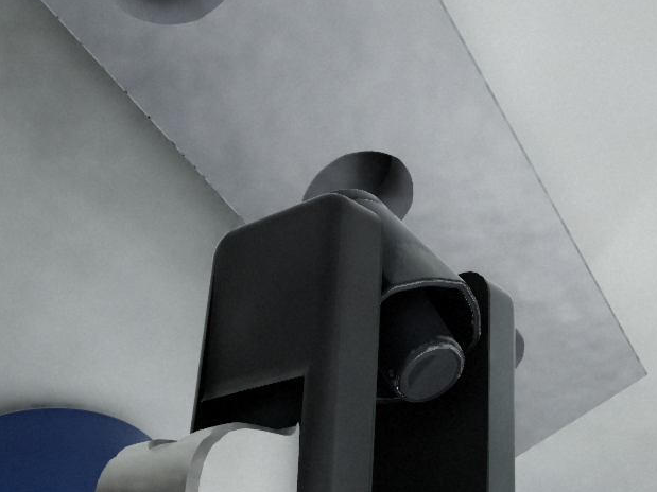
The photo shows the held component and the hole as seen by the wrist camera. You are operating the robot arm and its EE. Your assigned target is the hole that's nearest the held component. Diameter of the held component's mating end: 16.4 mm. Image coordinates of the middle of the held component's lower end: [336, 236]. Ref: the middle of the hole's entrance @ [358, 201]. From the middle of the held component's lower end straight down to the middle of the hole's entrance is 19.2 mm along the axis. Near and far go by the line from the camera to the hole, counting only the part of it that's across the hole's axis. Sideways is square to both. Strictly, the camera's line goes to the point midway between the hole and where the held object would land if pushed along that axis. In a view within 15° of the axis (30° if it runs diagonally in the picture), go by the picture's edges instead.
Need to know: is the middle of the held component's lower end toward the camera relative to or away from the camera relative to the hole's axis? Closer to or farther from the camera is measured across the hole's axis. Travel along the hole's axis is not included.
toward
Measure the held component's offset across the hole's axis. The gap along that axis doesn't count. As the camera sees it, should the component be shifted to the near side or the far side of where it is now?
the far side
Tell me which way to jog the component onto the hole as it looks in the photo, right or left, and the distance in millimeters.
Right, 5.0 millimeters
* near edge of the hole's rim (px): [337, 158]
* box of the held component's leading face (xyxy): [282, 186, 388, 282]
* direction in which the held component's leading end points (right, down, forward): [-0.39, -0.58, 0.72]
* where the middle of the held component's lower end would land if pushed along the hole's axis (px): [298, 159]
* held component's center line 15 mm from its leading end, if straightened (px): [372, 309]
